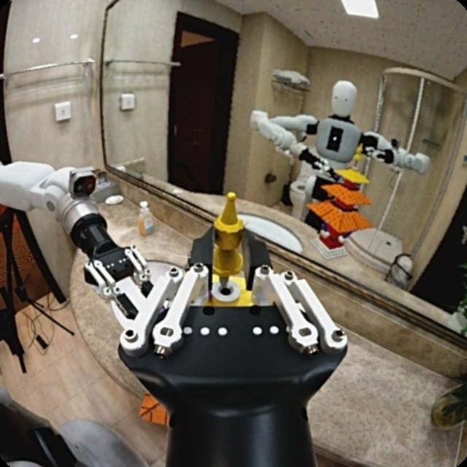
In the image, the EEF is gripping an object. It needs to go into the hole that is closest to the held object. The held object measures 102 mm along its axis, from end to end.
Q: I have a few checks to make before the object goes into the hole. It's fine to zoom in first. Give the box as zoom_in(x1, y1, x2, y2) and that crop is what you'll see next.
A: zoom_in(170, 220, 270, 320)
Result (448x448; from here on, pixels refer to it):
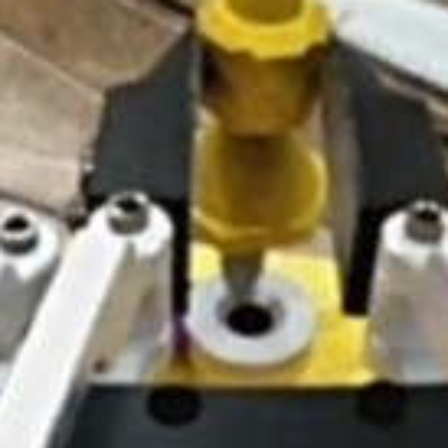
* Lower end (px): (238, 299)
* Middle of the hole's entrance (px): (250, 312)
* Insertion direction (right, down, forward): [-0.08, 0.83, 0.55]
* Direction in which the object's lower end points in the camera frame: [-0.09, 0.79, 0.61]
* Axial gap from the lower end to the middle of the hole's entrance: 0.004 m
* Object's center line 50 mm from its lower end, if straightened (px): (253, 120)
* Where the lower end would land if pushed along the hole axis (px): (238, 310)
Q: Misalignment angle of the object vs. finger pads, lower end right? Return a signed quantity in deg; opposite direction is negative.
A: -1
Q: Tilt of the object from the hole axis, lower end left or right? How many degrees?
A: 0°
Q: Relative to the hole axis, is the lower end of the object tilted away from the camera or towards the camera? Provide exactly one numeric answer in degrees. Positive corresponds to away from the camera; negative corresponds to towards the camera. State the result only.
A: 4
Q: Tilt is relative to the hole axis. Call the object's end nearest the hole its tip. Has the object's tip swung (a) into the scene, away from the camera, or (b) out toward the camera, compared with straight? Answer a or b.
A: a
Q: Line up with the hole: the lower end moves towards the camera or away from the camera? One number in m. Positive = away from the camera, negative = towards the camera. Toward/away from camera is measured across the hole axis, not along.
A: 0.000
